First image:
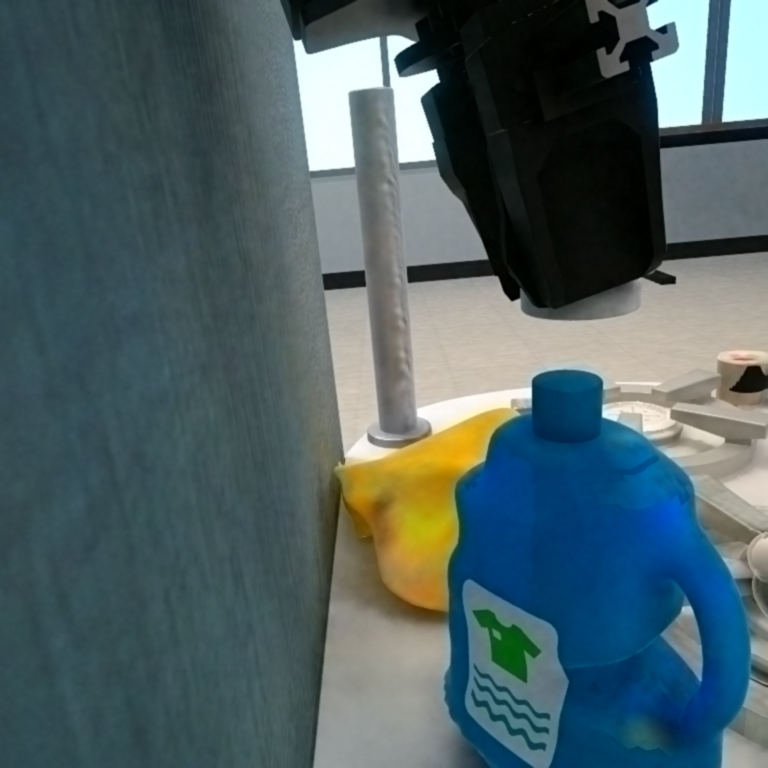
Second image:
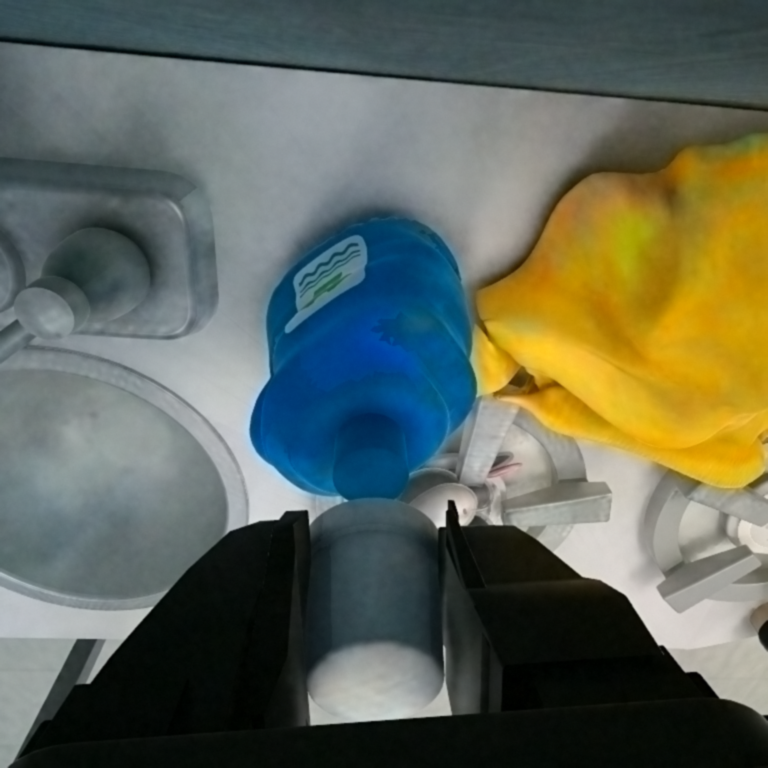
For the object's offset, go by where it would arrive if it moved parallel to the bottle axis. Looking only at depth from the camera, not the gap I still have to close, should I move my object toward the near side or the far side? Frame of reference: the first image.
Toward the near side.
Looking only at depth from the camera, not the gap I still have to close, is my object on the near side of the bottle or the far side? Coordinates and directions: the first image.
It's on the far side.
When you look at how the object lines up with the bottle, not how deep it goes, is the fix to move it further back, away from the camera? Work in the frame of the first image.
No
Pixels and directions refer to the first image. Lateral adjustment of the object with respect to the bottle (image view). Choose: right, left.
Left
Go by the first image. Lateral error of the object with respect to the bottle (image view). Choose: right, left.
Right
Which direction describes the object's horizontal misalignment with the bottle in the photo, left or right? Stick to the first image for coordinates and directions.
Right
